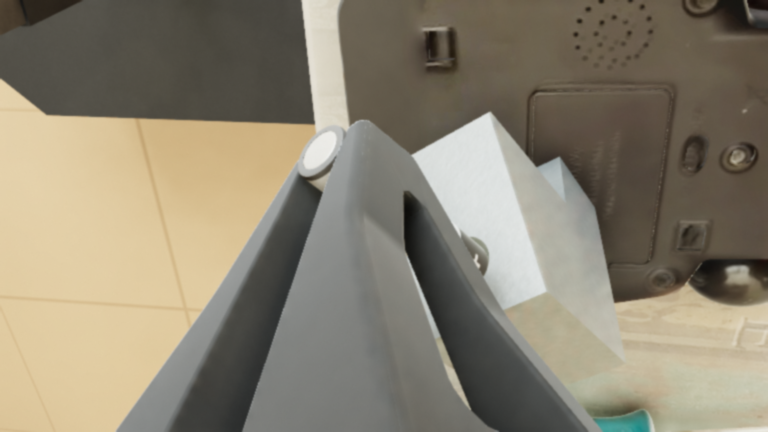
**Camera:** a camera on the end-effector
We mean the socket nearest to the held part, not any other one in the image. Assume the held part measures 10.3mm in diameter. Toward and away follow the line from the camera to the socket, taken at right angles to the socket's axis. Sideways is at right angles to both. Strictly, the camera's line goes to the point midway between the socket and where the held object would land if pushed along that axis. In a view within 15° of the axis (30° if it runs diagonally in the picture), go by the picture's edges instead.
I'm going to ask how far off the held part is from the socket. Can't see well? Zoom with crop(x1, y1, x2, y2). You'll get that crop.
crop(410, 200, 570, 360)
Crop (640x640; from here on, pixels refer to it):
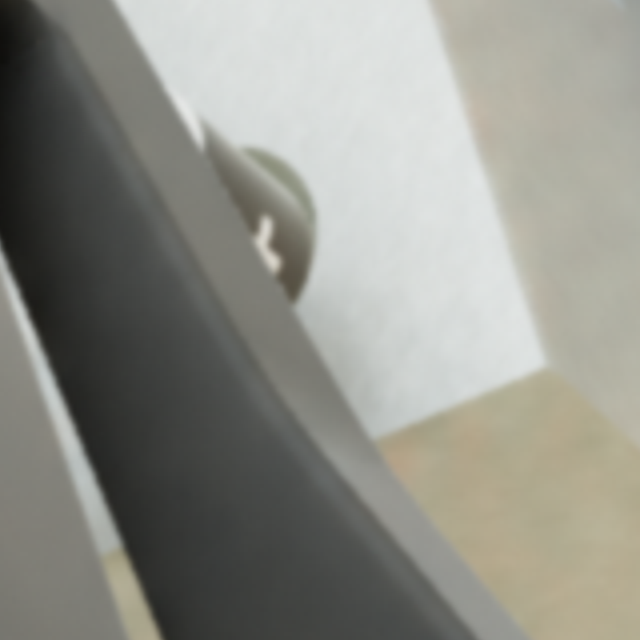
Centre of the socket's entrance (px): (212, 251)
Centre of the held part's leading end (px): (243, 288)
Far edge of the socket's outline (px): (142, 194)
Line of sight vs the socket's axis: 37.4°
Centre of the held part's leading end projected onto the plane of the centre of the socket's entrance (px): (312, 343)
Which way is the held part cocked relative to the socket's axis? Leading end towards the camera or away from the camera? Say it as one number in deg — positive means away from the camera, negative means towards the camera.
-8.4
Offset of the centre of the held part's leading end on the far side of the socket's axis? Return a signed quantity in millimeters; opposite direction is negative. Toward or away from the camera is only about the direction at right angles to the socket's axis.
-8.8
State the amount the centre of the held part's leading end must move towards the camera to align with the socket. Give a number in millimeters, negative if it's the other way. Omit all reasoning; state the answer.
-8.8
